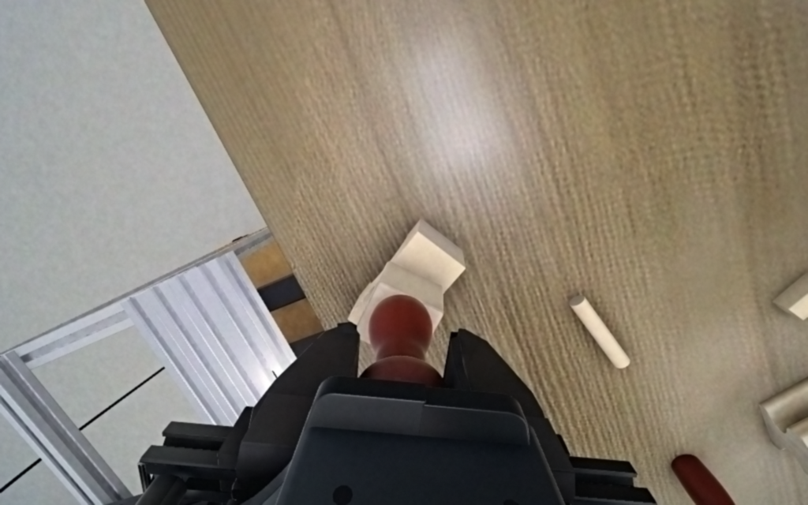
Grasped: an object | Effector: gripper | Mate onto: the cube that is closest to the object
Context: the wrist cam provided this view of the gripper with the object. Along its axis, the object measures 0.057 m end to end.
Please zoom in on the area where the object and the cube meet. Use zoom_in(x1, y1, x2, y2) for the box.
zoom_in(310, 240, 480, 410)
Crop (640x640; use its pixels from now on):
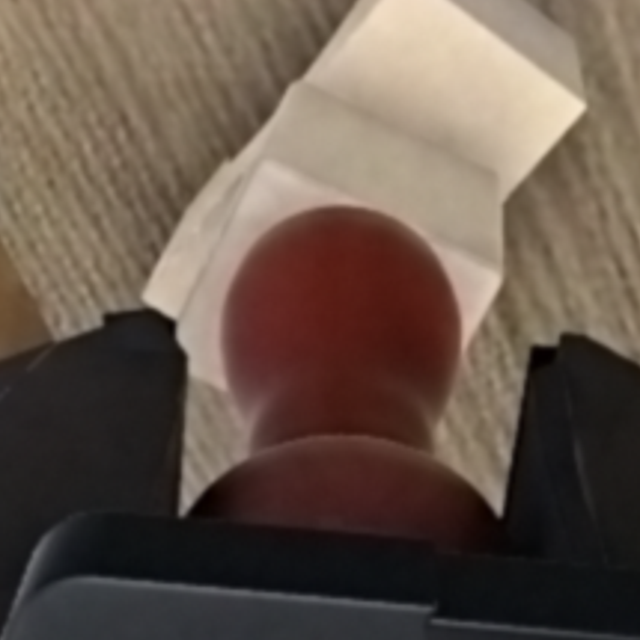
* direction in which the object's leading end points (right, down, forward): [-0.01, -0.31, 0.95]
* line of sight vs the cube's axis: 30.0°
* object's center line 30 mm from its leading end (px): (340, 474)
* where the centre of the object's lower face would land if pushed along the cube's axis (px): (343, 289)
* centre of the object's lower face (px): (340, 302)

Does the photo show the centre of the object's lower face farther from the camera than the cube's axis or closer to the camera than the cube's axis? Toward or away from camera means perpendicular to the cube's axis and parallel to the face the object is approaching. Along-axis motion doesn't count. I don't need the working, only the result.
closer

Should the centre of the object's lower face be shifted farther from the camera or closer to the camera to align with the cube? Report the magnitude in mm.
farther, 4.5 mm

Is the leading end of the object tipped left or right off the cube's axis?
left

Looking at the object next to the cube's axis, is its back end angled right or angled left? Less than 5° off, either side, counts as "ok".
right
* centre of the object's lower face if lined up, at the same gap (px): (326, 337)
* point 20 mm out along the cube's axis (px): (306, 425)
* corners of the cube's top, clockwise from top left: (259, 157), (513, 279), (396, 478), (155, 364)
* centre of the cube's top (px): (330, 323)
